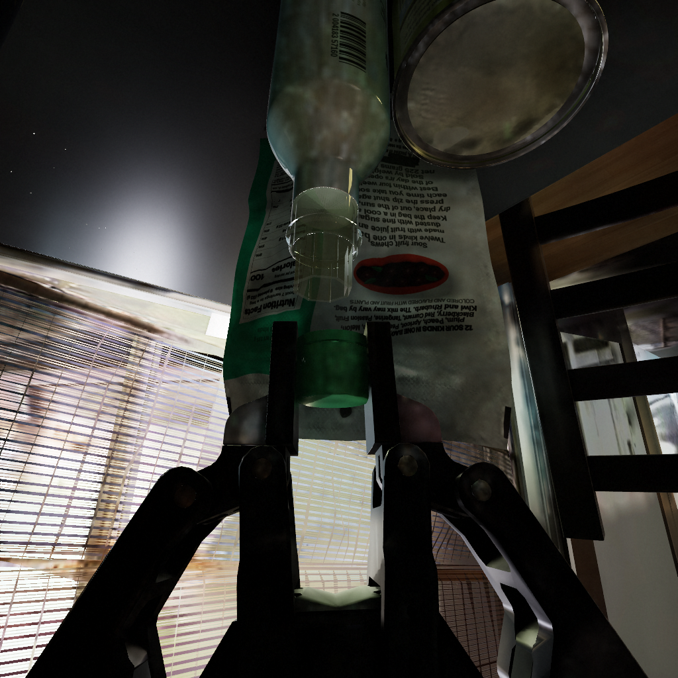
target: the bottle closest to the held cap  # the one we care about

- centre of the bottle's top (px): (322, 289)
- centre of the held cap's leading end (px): (333, 342)
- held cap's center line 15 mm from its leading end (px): (333, 386)
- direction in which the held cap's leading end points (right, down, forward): [0.00, -0.94, 0.35]
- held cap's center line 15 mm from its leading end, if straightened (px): (331, 387)
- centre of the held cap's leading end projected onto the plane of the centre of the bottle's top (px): (334, 296)
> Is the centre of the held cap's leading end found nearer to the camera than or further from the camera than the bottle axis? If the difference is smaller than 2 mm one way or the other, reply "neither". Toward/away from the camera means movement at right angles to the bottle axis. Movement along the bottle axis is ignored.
further
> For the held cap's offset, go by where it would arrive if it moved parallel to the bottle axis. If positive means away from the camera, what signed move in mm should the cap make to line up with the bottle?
-5 mm
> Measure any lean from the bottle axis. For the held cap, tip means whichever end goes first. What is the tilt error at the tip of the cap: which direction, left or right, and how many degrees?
Left, 2°
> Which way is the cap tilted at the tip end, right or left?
Left
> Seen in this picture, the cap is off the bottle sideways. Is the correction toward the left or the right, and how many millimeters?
Toward the left, 4 mm
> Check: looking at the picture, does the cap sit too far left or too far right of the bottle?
Too far right
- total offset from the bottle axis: 7 mm
